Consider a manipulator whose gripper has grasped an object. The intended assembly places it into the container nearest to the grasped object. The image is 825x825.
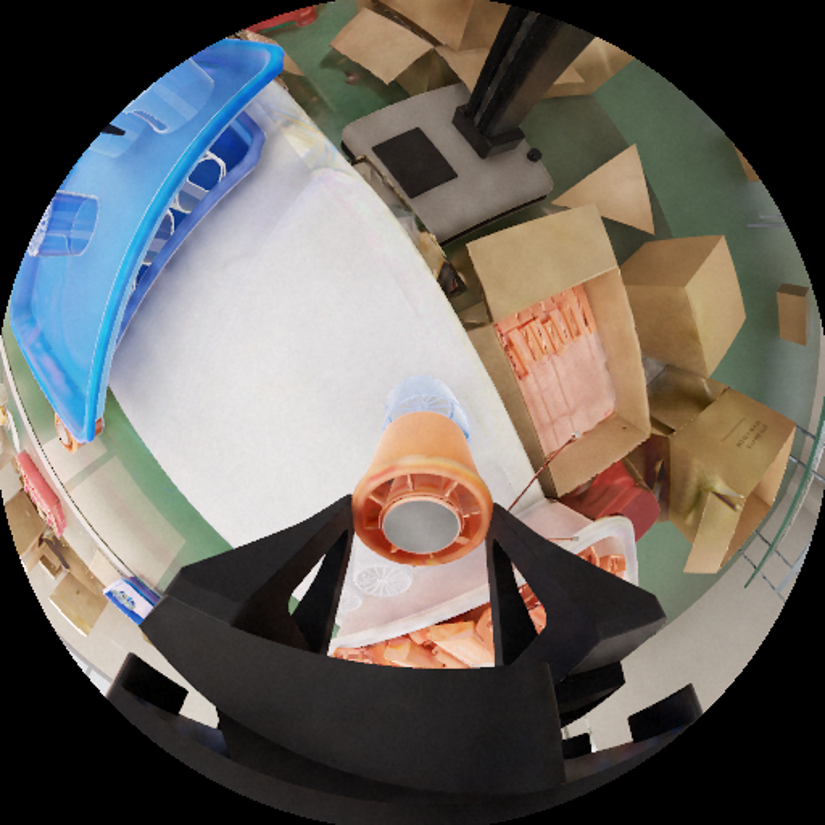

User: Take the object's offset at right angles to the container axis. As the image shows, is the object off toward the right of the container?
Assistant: No
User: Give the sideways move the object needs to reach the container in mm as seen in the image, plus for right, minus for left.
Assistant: +3.9 mm
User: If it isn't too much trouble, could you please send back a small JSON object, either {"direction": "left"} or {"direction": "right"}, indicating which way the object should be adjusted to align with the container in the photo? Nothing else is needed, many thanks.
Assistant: {"direction": "right"}
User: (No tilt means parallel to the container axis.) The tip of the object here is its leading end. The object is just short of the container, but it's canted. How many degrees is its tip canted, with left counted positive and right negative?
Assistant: -6°
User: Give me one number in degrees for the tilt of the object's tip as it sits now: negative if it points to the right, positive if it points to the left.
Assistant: -6°
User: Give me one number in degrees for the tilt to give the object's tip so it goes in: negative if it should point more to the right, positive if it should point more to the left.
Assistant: +6°
